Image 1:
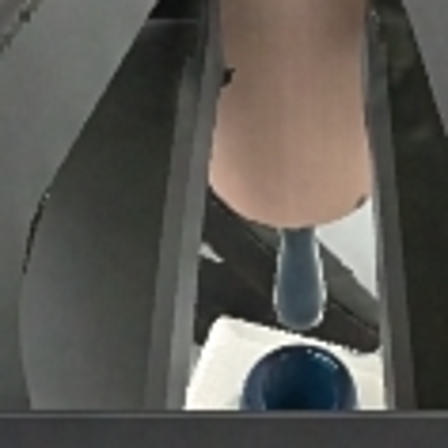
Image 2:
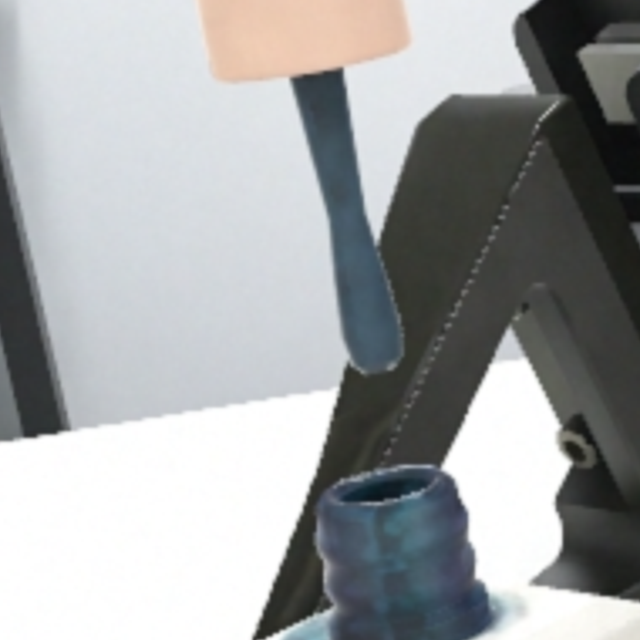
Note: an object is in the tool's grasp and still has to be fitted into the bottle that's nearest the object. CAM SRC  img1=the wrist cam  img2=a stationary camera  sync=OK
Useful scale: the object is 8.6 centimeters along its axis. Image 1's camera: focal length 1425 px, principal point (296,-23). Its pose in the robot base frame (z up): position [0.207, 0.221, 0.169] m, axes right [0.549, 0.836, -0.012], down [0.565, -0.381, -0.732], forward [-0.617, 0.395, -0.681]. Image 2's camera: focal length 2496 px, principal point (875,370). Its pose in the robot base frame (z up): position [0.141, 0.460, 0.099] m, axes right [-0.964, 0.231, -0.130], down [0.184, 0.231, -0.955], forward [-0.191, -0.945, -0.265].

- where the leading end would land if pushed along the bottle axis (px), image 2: (401,486)
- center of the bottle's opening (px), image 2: (384,486)
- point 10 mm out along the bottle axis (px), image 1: (298,331)
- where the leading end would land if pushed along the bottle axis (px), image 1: (301,372)
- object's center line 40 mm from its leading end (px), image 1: (293,30)
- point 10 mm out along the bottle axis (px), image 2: (361,368)
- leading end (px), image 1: (300,317)
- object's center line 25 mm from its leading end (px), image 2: (313,61)

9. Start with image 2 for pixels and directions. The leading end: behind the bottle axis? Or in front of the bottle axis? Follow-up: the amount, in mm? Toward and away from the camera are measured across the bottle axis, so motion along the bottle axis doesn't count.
in front, 1.1 mm

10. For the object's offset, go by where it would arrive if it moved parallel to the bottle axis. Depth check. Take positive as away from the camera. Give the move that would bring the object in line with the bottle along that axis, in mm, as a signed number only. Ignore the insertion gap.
+1.1
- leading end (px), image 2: (379,370)

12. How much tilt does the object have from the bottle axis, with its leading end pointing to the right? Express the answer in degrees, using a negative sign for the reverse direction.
1.2
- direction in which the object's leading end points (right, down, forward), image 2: [0.15, 0.96, 0.25]
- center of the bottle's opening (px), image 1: (299,388)
